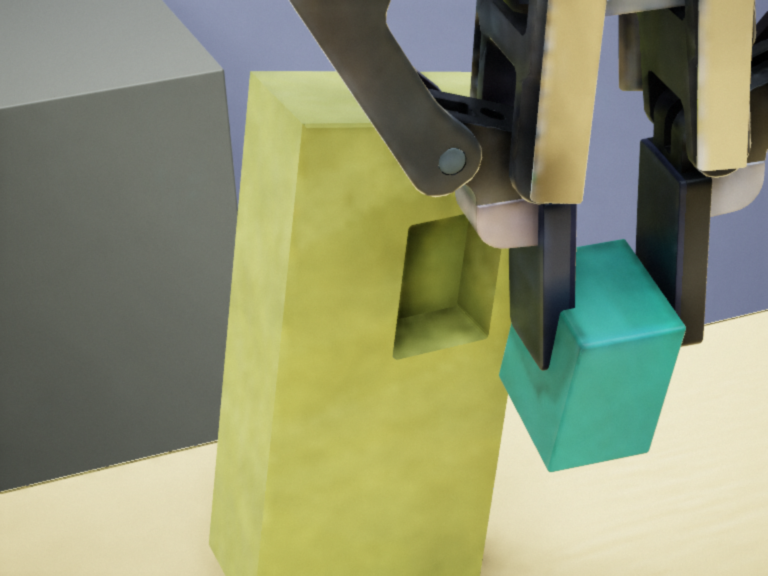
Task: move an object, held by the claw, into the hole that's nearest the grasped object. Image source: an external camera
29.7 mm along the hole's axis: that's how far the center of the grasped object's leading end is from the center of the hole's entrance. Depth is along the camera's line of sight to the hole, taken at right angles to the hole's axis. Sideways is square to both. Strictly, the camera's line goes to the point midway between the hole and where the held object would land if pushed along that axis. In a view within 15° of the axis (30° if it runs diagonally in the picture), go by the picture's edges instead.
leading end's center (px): (560, 307)
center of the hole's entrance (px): (449, 283)
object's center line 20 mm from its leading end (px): (594, 362)
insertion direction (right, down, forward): [-0.36, -0.40, 0.85]
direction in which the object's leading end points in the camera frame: [-0.27, -0.55, 0.79]
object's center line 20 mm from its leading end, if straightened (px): (603, 347)
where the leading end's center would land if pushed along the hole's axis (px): (502, 253)
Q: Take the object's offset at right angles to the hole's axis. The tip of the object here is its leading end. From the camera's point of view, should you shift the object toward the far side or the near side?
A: The near side
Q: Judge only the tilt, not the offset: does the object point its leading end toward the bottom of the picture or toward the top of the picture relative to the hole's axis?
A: up
